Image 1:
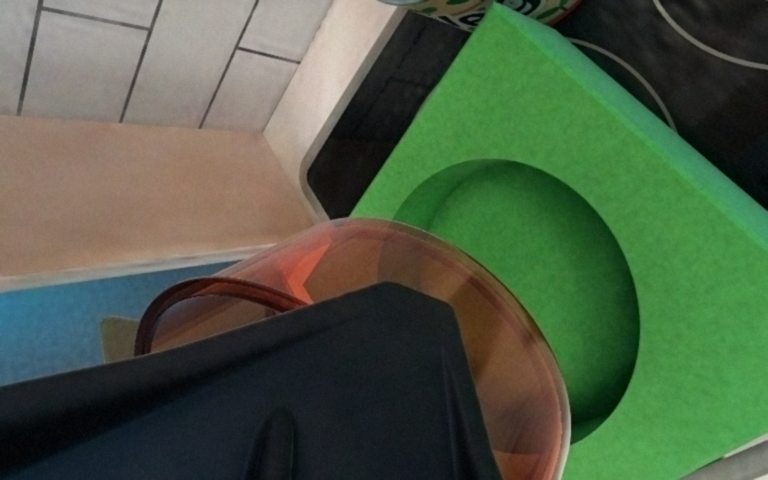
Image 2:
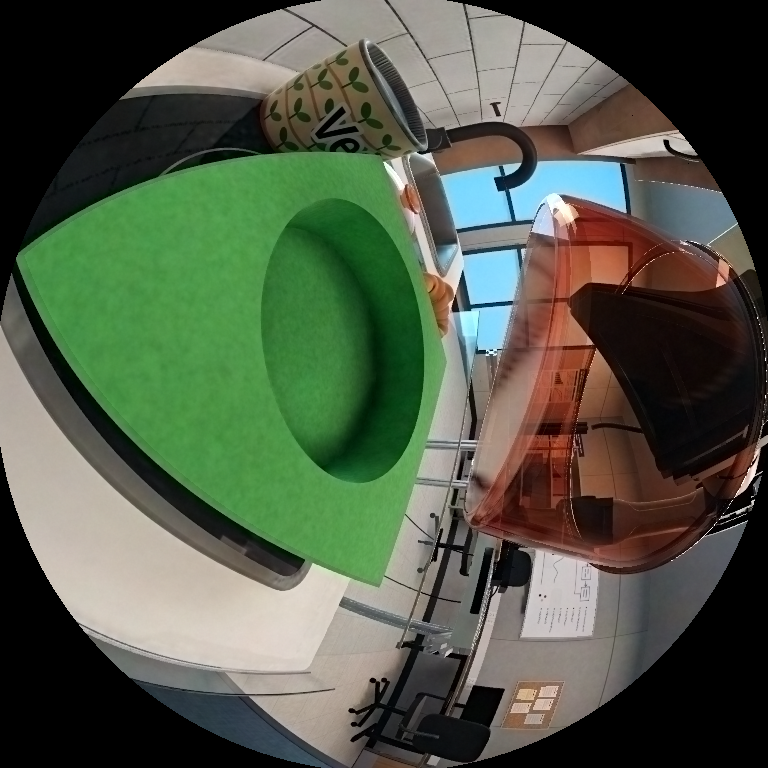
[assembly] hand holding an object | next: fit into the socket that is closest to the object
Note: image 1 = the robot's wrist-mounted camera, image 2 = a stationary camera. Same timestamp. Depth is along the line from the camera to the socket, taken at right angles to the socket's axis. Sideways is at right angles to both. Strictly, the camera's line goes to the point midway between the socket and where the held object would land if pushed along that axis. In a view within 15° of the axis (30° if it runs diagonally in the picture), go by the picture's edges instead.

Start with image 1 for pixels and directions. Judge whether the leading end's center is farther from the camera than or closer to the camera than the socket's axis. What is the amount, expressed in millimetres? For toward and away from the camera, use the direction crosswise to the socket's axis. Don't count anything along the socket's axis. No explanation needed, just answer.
Farther, 4.4 mm

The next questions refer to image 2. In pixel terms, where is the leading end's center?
(508, 358)

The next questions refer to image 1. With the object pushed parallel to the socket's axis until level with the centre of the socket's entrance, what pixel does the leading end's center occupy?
(482, 337)

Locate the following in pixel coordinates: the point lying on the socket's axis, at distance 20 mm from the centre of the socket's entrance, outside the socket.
(441, 321)

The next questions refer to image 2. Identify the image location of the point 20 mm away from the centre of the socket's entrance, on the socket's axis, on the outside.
(445, 328)

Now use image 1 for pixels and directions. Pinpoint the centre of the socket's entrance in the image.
(483, 306)

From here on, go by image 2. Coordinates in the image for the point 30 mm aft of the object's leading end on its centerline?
(611, 391)

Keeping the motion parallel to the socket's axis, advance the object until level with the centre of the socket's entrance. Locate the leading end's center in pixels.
(377, 366)

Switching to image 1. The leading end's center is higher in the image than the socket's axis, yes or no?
No

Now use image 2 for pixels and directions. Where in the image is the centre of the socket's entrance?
(378, 336)

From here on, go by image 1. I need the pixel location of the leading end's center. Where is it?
(399, 371)

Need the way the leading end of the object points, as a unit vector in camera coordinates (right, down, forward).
[0.53, -0.38, 0.76]

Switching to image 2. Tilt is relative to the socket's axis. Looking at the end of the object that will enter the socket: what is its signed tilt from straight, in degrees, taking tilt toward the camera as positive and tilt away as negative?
5°

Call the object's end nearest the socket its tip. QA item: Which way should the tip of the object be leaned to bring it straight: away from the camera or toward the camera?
The tip should be leaned 5° away from the camera.
